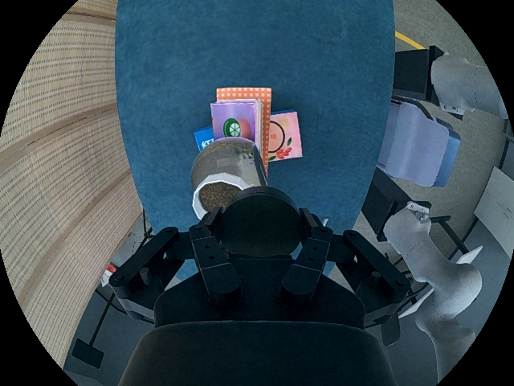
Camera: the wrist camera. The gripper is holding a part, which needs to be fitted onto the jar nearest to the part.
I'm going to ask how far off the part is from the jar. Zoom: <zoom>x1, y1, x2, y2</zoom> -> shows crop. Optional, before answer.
<zoom>160, 80, 370, 290</zoom>
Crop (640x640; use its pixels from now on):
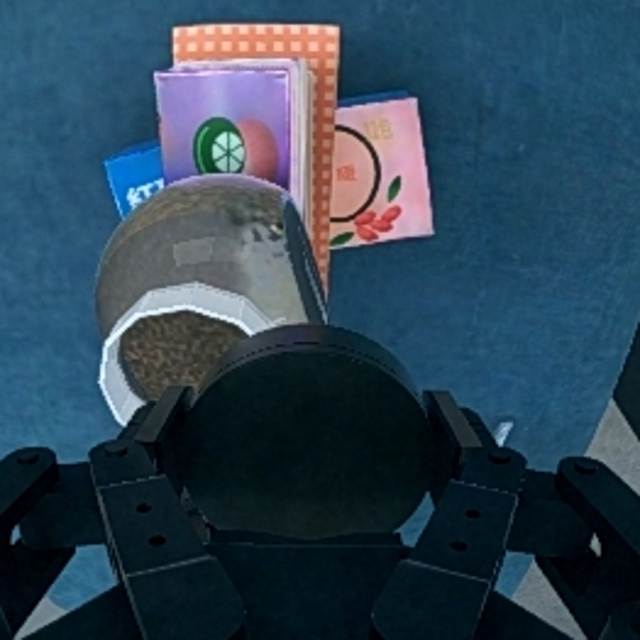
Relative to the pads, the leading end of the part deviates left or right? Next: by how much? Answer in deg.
0°
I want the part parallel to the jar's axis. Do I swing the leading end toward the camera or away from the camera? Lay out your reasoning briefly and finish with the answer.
Leading end at [307, 433]
10 mm back along its center line: [307, 454]
If it were straight, that would be at [306, 458]
The difference has a component of 4.1 px toward the camera
At about 2.8 px/mm, that's 4.1 / 2.8 = 1.5 mm
Its tail end leans asin(1.5 / 10) = 9° that way, so its leading end points away from the camera
=> Toward
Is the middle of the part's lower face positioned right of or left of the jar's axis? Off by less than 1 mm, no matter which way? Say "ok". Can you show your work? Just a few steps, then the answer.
Leading end at [307, 433], jar at [190, 391]
Gap along the axis ≈ 14.6 mm
Pushed straight on, it lands at [308, 400]
Its miss has a component of 117.8 px right
Scale that way ≈ 3.38 px/mm
Offset = 117.8 / 3.38 = 34.9 mm
=> Right
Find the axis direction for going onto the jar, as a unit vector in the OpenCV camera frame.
[0.03, -0.53, 0.85]
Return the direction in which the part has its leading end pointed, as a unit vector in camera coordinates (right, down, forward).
[0.03, -0.40, 0.92]
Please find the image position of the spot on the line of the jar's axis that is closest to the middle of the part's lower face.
[181, 423]
